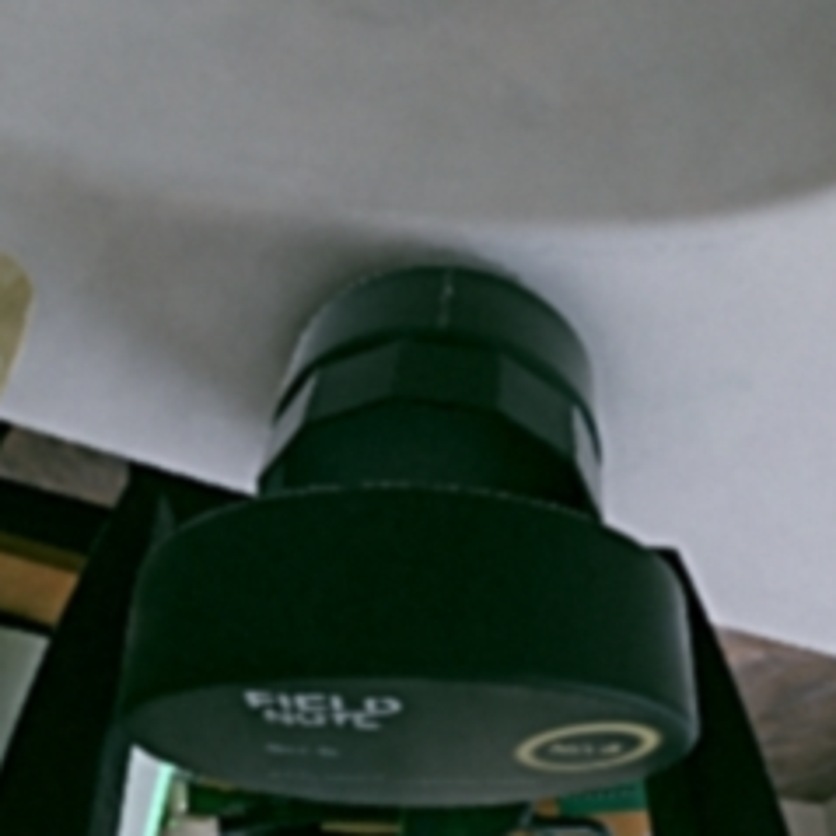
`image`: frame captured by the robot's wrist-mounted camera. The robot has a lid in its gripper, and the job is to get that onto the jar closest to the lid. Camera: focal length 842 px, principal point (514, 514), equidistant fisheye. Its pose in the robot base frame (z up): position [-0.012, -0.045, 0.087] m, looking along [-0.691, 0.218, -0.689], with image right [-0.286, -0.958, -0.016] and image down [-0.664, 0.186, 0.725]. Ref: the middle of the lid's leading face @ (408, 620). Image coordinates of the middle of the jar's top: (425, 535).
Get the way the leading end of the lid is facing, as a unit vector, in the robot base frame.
[0.25, -0.03, -0.97]
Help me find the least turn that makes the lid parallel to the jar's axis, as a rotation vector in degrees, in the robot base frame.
[2, 15, 0]
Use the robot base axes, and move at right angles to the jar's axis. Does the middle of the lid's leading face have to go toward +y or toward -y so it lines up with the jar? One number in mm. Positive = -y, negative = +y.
-10.1
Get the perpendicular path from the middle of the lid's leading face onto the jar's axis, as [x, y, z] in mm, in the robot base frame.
[-23.2, 10.1, 0.0]
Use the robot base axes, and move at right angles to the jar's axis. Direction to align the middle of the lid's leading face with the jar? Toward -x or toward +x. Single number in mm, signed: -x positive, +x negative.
23.2
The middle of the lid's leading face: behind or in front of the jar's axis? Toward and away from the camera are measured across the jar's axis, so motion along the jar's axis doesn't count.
In front
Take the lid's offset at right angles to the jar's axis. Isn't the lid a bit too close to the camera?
Yes
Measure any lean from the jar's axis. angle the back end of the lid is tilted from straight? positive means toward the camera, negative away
-14°
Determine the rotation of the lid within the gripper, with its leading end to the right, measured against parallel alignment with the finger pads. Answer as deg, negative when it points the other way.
0
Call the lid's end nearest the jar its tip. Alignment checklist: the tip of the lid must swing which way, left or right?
right
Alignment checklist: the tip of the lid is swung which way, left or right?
left
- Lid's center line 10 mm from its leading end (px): (407, 691)
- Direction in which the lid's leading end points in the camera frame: [-0.03, -0.88, 0.48]
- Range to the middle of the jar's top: 15.7 cm
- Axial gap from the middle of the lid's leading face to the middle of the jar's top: 38.0 mm
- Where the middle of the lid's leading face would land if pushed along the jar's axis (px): (432, 433)
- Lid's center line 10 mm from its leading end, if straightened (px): (401, 682)
